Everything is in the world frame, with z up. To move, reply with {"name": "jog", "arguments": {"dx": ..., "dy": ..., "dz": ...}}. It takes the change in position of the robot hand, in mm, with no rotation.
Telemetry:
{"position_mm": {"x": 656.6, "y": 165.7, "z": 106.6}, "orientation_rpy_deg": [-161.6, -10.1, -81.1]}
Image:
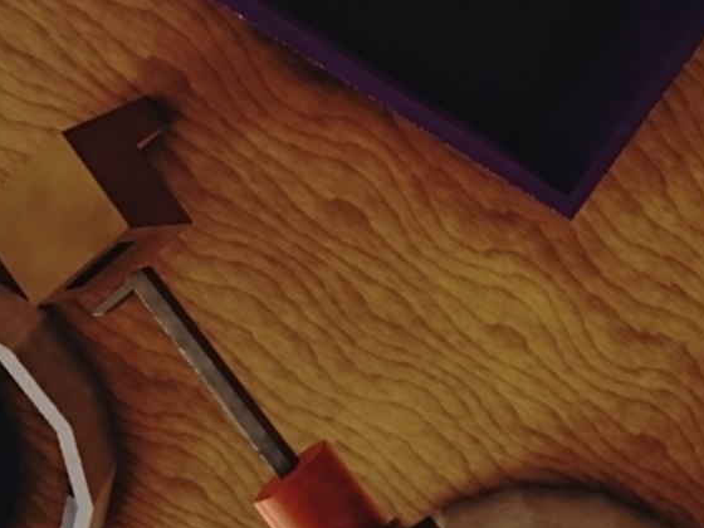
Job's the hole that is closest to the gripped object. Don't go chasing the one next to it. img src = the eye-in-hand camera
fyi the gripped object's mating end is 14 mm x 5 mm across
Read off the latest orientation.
[-161.6, -10.1, -81.1]
